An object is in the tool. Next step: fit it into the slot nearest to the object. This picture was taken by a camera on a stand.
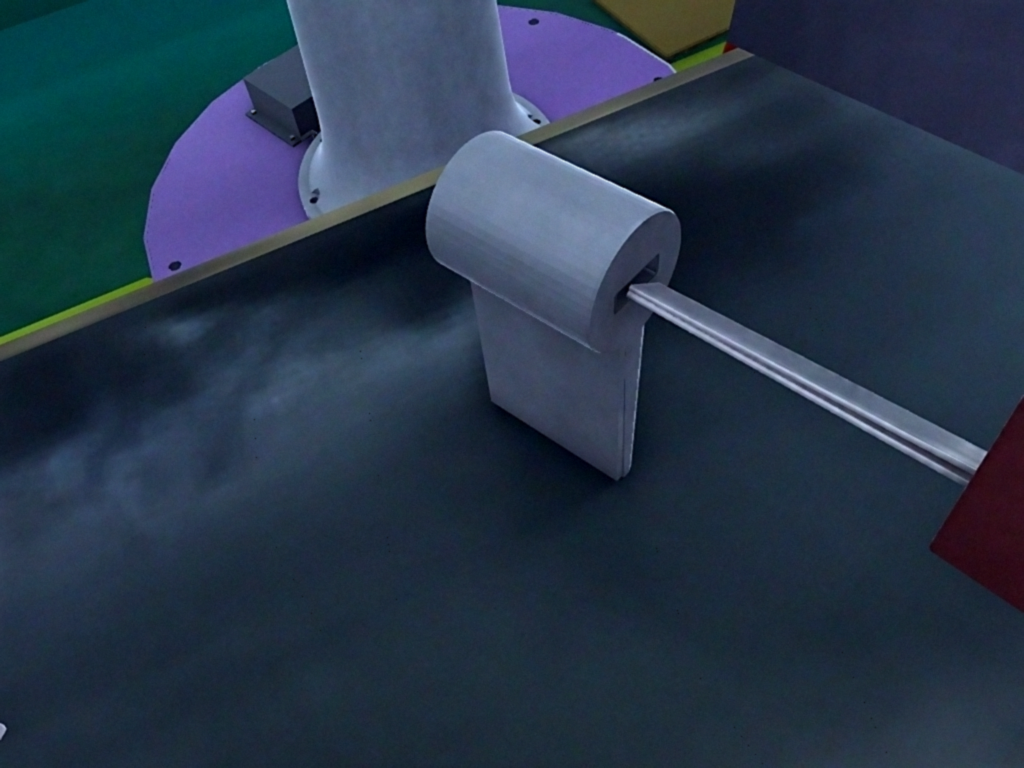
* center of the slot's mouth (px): (636, 283)
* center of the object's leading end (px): (643, 289)
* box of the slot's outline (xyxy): [616, 255, 657, 312]
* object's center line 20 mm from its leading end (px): (755, 350)
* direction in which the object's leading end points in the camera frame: [-0.71, -0.48, 0.52]
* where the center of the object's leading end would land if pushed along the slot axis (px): (634, 285)
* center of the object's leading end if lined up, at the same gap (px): (645, 288)
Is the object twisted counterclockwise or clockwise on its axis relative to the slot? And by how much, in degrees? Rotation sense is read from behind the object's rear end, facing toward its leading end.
34° clockwise
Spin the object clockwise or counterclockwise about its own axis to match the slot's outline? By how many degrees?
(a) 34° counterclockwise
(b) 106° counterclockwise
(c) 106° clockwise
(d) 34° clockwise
a
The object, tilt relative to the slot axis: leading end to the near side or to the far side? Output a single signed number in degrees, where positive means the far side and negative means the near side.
+5
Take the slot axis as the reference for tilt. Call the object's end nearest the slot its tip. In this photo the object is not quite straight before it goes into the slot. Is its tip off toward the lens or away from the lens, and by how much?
Away from the lens, 5°
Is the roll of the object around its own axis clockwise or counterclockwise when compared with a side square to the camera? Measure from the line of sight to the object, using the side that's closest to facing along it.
counterclockwise
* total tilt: 5°
